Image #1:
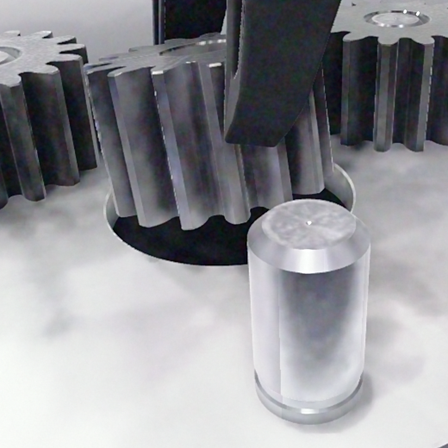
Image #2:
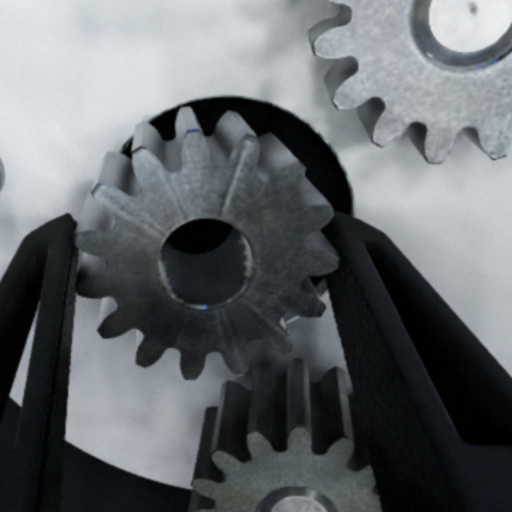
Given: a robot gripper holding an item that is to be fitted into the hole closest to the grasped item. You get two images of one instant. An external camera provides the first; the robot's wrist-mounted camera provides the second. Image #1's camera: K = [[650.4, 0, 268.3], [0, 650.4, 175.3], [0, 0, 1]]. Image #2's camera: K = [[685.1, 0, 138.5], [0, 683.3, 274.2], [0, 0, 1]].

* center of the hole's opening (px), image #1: (230, 192)
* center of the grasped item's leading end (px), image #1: (223, 183)
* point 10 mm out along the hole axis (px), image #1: (227, 148)
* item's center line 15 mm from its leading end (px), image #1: (211, 107)
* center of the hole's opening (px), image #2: (223, 224)
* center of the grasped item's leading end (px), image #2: (195, 217)
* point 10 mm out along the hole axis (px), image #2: (218, 241)
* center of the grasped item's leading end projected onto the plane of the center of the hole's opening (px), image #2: (198, 209)
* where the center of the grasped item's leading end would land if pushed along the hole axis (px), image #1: (225, 207)
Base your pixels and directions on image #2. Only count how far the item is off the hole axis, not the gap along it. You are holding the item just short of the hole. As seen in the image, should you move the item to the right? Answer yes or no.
Yes
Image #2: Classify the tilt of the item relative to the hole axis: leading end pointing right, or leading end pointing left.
left
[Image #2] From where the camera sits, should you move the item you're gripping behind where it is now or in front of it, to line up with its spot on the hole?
Behind
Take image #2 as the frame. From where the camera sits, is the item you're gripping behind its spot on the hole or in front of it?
In front
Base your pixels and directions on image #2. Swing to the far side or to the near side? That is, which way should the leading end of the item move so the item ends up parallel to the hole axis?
near side
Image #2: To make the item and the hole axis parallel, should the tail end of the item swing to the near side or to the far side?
far side
